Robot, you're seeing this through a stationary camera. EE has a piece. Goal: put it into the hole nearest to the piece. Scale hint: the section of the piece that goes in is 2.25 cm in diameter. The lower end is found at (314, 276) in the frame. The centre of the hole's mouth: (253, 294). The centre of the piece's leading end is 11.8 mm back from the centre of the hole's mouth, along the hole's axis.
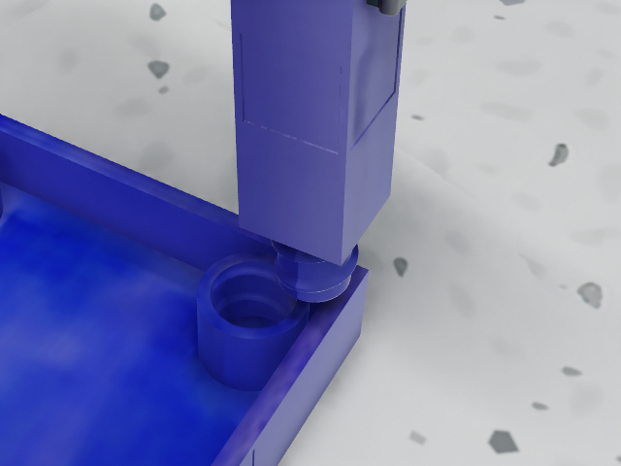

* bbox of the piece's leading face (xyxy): [277, 249, 350, 303]
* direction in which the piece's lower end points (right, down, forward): [-0.01, 0.70, 0.71]
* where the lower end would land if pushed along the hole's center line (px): (311, 302)
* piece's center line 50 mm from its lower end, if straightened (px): (325, 145)
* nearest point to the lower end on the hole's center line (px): (254, 267)
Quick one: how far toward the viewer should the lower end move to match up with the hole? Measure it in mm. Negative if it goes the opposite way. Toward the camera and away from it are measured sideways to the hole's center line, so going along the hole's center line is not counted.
-2.1
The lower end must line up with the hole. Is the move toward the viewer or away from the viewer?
away
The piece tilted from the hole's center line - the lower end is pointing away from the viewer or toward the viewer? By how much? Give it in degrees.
toward, 2°
